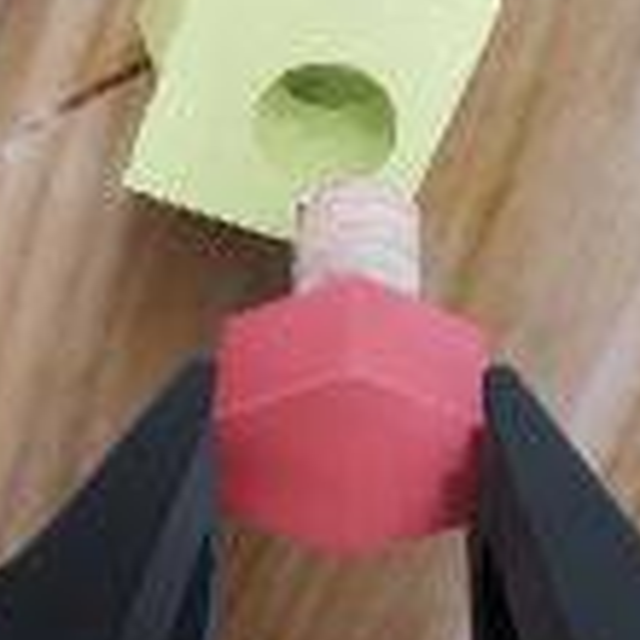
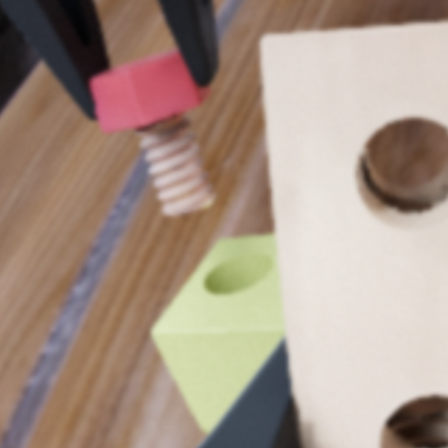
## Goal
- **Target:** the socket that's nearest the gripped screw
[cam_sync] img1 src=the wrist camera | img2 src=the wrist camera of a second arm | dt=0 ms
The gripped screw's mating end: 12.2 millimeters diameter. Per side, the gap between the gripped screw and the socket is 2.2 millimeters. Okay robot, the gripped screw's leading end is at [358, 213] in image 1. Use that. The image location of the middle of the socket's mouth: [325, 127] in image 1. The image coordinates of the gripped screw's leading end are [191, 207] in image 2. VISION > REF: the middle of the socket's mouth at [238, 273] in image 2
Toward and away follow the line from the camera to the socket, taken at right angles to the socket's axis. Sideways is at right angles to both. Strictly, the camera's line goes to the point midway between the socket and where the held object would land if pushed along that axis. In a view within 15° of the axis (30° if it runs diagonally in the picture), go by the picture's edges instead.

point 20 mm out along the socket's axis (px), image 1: [317, 223]
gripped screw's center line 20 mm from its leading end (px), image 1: [353, 359]
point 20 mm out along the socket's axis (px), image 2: [206, 196]
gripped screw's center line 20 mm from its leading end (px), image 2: [161, 121]
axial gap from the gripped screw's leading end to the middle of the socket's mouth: 18.6 mm
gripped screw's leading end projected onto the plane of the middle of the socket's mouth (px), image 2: [221, 278]
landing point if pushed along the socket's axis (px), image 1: [360, 125]
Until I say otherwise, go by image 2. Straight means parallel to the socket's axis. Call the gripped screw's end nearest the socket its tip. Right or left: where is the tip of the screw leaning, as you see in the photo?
left
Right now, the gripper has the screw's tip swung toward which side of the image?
Left
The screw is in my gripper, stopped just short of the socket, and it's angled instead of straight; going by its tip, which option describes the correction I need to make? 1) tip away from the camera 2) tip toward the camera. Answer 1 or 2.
1
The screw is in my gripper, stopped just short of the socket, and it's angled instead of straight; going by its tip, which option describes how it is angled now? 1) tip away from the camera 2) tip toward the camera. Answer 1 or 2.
2
